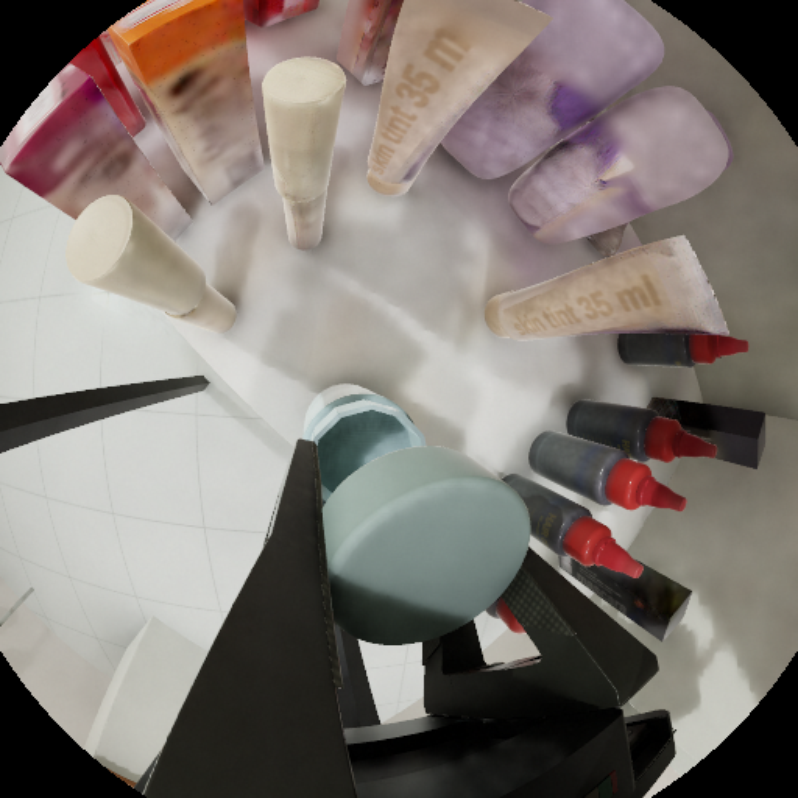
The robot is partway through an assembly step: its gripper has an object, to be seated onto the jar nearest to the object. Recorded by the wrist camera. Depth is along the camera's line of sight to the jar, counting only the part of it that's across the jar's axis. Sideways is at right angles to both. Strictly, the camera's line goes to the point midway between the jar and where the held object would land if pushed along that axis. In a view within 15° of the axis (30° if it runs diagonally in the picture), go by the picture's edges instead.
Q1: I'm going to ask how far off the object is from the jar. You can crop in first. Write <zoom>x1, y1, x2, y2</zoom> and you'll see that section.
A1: <zoom>210, 330, 580, 700</zoom>
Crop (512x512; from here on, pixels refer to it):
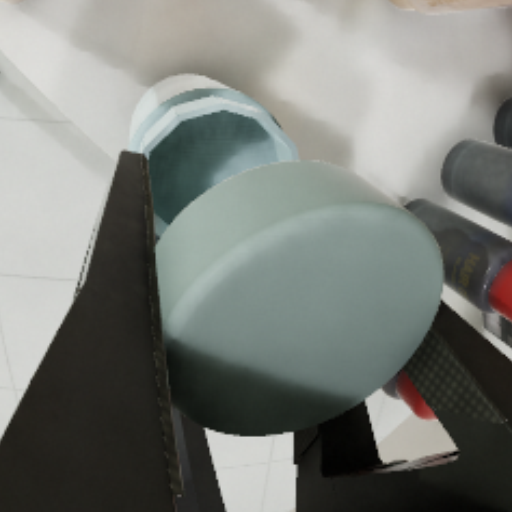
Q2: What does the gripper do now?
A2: Swing the object's tail end 9° to the near side, pivoting on its leading end. Shift the object 7.5 mm to the near side. Then guide it straight on.
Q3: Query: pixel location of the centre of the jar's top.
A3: x=221, y=190
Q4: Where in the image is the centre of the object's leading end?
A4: x=276, y=279
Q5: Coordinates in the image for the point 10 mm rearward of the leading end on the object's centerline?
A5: x=302, y=319
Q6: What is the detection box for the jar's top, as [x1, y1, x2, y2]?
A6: [134, 104, 302, 267]
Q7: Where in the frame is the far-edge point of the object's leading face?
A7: x=318, y=346
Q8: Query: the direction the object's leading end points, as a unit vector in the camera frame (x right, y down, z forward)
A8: [-0.34, -0.24, 0.91]
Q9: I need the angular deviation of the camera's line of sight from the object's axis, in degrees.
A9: 43
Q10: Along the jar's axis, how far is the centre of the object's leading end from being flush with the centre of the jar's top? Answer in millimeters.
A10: 27.4 mm
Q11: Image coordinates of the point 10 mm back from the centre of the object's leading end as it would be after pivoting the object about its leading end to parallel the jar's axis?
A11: x=297, y=312
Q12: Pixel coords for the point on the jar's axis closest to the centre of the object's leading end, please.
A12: x=254, y=245
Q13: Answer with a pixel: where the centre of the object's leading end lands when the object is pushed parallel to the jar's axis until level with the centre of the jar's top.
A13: x=238, y=218
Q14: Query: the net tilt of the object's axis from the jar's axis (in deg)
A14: 9
